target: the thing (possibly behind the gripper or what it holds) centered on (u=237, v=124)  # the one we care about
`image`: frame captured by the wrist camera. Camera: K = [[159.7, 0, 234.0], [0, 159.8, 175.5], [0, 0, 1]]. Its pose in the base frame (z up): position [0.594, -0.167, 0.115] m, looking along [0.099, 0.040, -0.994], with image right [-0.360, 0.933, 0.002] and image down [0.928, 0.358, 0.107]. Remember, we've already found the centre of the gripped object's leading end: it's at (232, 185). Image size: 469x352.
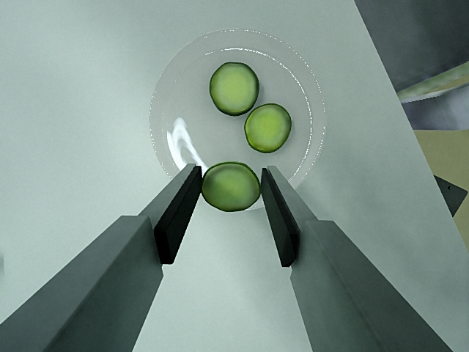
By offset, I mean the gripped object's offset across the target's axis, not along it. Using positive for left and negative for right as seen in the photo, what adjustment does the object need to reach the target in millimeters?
-3.3 mm

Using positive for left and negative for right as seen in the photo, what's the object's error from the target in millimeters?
+3.3 mm

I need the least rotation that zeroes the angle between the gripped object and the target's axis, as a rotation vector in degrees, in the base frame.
[8, -22, 0]

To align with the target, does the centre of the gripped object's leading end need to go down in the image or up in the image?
up

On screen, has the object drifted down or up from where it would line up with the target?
Down

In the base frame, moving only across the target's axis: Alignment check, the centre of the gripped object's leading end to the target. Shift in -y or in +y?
-y

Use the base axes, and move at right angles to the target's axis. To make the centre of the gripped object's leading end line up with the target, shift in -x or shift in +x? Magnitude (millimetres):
-x, 33.2 mm

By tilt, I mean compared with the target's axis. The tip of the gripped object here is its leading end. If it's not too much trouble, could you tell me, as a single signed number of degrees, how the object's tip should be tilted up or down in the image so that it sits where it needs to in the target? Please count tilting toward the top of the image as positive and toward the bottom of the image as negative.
-23.0°

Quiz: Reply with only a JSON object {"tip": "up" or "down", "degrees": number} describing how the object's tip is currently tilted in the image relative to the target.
{"tip": "up", "degrees": 23.0}

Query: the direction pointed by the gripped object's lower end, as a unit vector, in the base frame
[-0.37, -0.13, -0.92]
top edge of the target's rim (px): (238, 30)
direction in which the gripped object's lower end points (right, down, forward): [0.01, -0.49, 0.87]

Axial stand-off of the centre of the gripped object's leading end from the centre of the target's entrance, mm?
Hard to tell from nearly end-on: probably 10 to 21 mm. A look from the side would help.
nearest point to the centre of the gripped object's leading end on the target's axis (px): (238, 118)
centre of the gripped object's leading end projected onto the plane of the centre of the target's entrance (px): (232, 182)
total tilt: 23.0°
